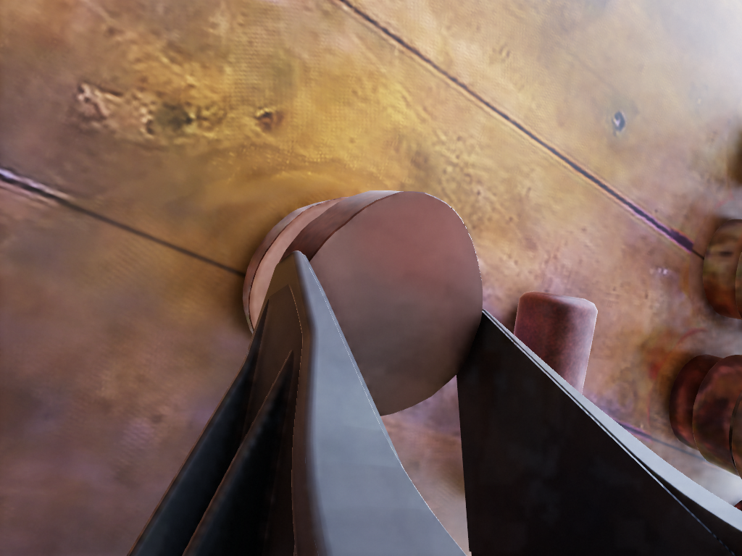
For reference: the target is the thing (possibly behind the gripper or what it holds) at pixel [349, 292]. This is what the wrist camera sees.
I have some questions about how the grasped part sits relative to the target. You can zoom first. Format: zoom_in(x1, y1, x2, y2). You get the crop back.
zoom_in(230, 130, 570, 470)
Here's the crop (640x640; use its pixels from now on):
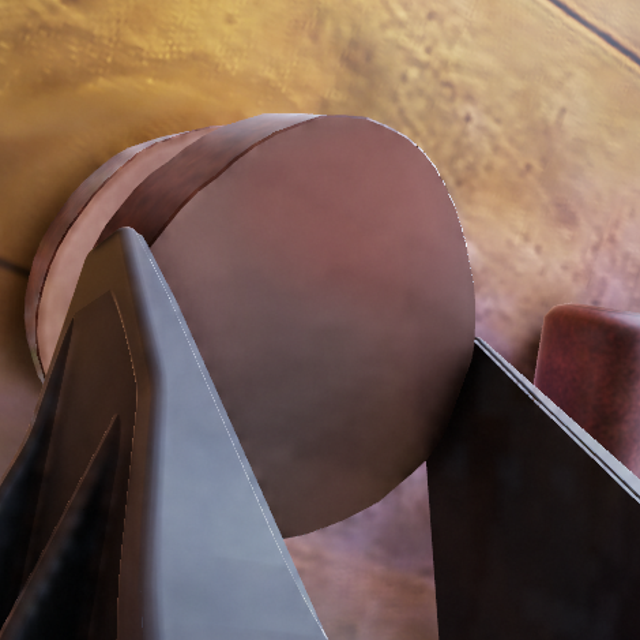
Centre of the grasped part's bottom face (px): (256, 310)
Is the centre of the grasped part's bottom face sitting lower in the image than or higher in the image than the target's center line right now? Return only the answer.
Higher
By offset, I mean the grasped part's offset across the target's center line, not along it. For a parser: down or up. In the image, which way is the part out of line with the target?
up
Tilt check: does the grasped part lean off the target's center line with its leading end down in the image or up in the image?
Up
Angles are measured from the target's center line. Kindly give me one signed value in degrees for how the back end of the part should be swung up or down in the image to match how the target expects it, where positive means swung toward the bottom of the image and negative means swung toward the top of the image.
-6°
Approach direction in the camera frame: [-0.39, -0.09, 0.92]
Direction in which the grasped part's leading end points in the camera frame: [-0.46, -0.22, 0.86]
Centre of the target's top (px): (224, 305)
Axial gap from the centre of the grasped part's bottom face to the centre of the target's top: 15 mm
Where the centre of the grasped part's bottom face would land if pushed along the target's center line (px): (226, 301)
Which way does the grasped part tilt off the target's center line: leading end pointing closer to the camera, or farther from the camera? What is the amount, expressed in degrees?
Closer, 7°
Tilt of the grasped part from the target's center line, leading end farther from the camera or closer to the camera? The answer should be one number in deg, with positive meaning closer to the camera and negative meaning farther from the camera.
7
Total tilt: 9°
